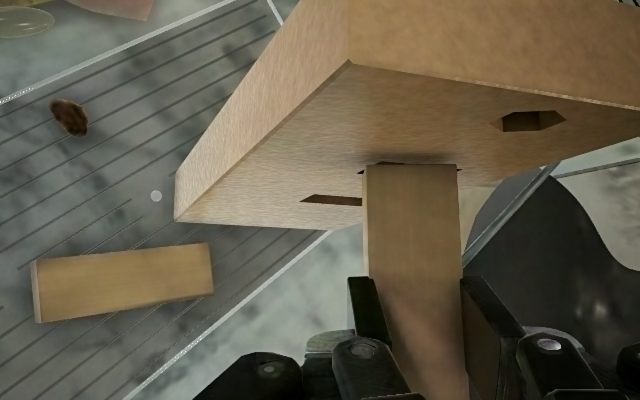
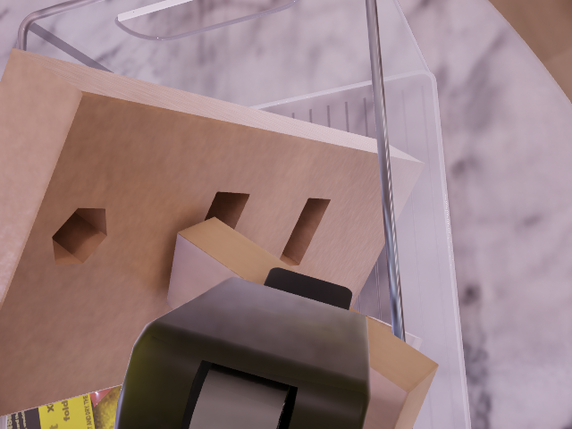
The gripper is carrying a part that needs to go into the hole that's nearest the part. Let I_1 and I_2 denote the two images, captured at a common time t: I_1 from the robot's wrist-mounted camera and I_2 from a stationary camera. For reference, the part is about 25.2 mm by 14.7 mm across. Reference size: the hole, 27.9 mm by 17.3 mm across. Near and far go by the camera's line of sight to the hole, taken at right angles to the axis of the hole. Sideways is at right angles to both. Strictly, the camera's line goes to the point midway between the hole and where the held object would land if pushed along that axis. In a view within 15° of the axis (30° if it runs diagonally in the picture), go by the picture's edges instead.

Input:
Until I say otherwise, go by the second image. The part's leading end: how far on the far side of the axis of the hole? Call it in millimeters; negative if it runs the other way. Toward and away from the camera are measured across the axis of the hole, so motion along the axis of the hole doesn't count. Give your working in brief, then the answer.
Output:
The second image: leading end at (189, 260), hole at (215, 234)
The first image: leading end at (407, 170), hole at (408, 171)
Let g be the gap along the axis, d the offset away from the second image's camera, and s the offset downward in the second image
s ≈ 10.5 mm
In the second image it looks -1.9 mm out along the axis: 0.86 g + 0.51 d - 0.01 s = -1.9
In the first image it looks -0.4 mm across the axis (right is positive): -0.78 d - 0.63 s = -0.4
Solving: g = 2.6 mm, d = -8.0 mm
=> -8.0
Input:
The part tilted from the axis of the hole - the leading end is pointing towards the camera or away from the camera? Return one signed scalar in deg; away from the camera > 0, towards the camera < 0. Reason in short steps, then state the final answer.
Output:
Leading end at (189, 260)
50 mm back along its center line: (326, 357)
If it were straight, that would be at (326, 358)
The difference has a component of 1.0 px towards the camera
At about 1.24 px/mm, that's 1.0 / 1.24 = 0.8 mm
Its back end leans asin(0.8 / 50) = 1° that way, so its leading end points away from the camera
=> 1
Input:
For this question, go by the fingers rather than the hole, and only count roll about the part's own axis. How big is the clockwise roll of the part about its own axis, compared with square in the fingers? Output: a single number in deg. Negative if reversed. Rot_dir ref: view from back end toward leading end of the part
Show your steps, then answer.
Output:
Across its leading end, its midline runs from (184, 294) to (196, 223)
Square in the fingers, that would run from (183, 295) to (196, 223)
So it's rolled about 1° counterclockwise
=> -1
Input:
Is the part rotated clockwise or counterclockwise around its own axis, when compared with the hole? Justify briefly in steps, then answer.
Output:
Across its leading end, its midline runs from (184, 294) to (196, 223)
Matched to the hole, that would run from (173, 298) to (206, 221)
So it's rolled about 20° counterclockwise
=> counterclockwise
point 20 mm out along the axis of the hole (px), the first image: (410, 235)
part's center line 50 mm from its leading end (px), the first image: (414, 348)
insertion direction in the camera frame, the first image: [0.00, -0.98, 0.18]
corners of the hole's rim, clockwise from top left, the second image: (217, 191), (250, 193), (214, 273), (179, 276)
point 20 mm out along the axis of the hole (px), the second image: (265, 268)
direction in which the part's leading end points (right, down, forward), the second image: [-0.75, -0.47, 0.46]
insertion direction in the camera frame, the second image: [-0.76, -0.47, 0.45]
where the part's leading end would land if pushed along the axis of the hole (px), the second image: (183, 255)
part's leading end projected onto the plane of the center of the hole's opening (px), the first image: (407, 161)
